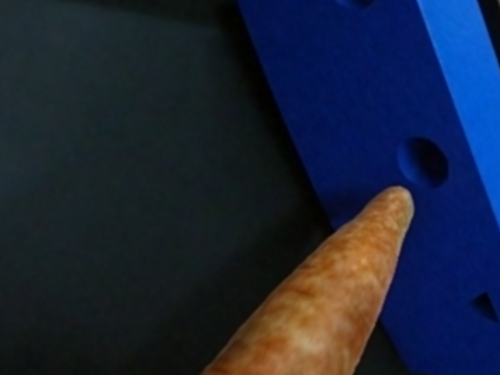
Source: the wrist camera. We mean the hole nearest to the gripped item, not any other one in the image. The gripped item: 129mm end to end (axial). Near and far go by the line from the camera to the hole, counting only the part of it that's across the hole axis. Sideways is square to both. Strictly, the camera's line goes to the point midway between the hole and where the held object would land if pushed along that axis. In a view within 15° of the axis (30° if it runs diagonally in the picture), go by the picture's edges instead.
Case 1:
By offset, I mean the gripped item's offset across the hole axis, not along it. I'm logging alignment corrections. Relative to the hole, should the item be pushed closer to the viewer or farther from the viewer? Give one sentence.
It should be pushed closer to the viewer.

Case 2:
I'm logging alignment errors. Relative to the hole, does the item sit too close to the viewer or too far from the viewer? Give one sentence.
It sits too far from the viewer.

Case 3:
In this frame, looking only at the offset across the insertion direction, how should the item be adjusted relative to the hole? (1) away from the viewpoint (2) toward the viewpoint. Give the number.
2

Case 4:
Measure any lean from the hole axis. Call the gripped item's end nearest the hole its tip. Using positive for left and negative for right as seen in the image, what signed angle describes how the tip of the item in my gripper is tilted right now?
9°
